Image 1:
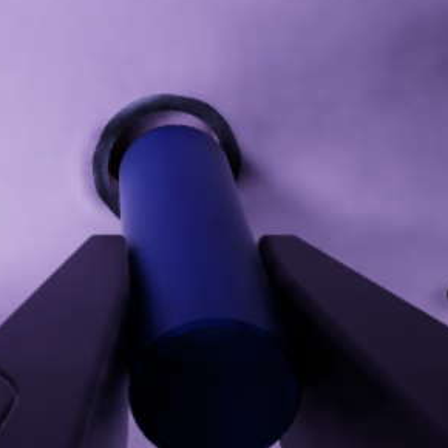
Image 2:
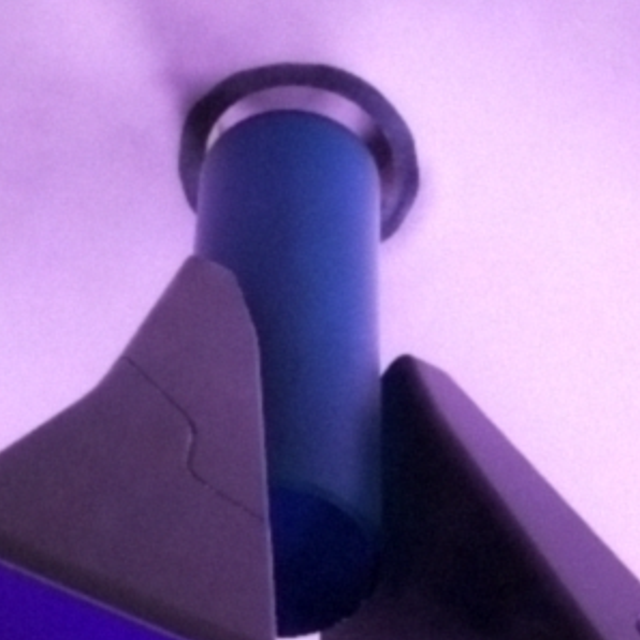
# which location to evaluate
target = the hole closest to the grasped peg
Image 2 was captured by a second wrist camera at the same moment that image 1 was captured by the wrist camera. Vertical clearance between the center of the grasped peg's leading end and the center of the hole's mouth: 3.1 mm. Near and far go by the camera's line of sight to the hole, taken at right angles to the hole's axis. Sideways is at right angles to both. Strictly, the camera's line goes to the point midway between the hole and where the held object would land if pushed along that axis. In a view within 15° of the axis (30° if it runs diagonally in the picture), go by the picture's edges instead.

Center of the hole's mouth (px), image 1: (166, 166)
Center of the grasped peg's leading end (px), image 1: (174, 175)
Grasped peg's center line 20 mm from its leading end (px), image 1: (186, 242)
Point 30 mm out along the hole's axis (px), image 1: (203, 264)
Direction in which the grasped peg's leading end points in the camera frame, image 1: [0.02, -0.28, 0.96]
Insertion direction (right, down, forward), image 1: [-0.06, -0.26, 0.96]
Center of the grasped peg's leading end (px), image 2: (289, 181)
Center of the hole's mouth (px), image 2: (299, 167)
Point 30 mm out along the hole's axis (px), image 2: (261, 370)
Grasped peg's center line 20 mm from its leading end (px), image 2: (283, 318)
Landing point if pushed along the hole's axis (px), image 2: (293, 162)
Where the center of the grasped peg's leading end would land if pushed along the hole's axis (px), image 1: (170, 166)

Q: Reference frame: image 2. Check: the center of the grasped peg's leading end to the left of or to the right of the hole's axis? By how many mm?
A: 1 mm left

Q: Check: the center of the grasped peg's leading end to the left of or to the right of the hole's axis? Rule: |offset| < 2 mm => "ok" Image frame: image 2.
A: ok

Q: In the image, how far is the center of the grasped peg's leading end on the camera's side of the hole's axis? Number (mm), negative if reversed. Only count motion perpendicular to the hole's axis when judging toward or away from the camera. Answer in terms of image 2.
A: 0

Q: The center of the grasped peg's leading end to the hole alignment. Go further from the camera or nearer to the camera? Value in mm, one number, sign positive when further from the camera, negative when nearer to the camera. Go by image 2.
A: 0

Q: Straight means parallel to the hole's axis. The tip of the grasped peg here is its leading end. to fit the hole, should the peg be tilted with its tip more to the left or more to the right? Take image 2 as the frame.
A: right

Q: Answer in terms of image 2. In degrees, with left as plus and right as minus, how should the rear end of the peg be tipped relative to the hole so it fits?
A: +4.6°
